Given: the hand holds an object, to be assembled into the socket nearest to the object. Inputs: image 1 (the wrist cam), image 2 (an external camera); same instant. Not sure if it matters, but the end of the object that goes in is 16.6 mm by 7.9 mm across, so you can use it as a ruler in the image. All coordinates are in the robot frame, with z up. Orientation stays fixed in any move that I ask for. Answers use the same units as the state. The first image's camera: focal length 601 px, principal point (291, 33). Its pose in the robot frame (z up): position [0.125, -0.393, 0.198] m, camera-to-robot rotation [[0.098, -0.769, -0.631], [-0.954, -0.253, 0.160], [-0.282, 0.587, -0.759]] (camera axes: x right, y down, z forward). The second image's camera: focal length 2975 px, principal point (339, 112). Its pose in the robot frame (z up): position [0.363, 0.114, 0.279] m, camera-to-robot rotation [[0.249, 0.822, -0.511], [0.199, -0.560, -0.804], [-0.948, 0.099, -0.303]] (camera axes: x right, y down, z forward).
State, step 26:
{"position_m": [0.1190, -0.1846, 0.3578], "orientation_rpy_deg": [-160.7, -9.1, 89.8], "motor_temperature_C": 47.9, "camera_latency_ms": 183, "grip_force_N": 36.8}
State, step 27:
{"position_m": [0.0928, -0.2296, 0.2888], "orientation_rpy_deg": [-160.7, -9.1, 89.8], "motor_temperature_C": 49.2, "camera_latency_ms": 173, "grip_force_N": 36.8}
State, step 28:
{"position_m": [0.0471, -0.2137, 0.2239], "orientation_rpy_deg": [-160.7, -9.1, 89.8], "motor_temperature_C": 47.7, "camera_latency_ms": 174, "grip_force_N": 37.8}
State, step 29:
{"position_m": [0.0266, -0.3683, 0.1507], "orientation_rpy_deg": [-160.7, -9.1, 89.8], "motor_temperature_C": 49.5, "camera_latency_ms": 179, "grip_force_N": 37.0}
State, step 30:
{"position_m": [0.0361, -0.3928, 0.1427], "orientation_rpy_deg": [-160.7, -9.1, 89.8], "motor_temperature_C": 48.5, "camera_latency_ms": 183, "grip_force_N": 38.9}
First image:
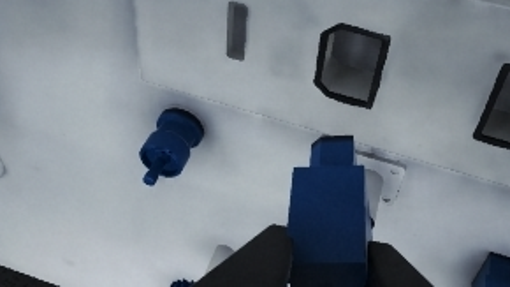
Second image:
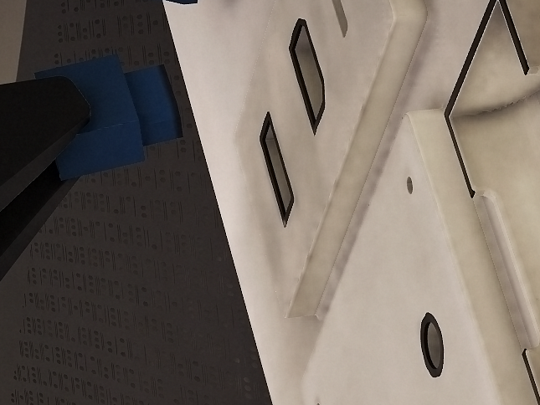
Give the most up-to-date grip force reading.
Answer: 38.9 N
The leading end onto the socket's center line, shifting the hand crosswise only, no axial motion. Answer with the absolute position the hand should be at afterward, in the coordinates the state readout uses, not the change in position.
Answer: [0.0355, -0.3891, 0.1427]
